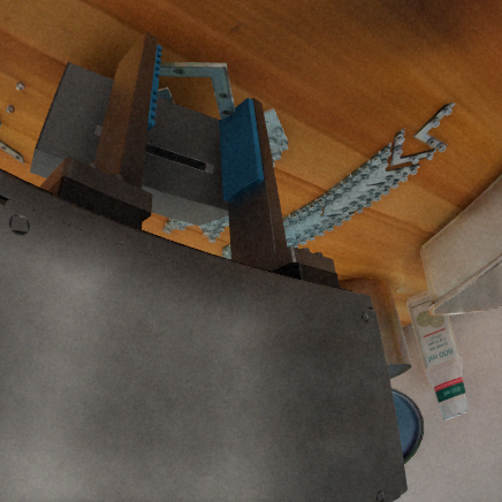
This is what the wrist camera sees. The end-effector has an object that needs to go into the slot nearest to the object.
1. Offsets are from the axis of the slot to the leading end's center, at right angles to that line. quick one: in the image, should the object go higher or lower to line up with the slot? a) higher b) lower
b
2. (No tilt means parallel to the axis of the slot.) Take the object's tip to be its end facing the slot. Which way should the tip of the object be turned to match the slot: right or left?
Right
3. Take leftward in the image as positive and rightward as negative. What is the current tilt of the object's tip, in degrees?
10°
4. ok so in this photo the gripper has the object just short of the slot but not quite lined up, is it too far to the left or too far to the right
too far to the right
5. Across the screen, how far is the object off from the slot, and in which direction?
3.8 mm to the right
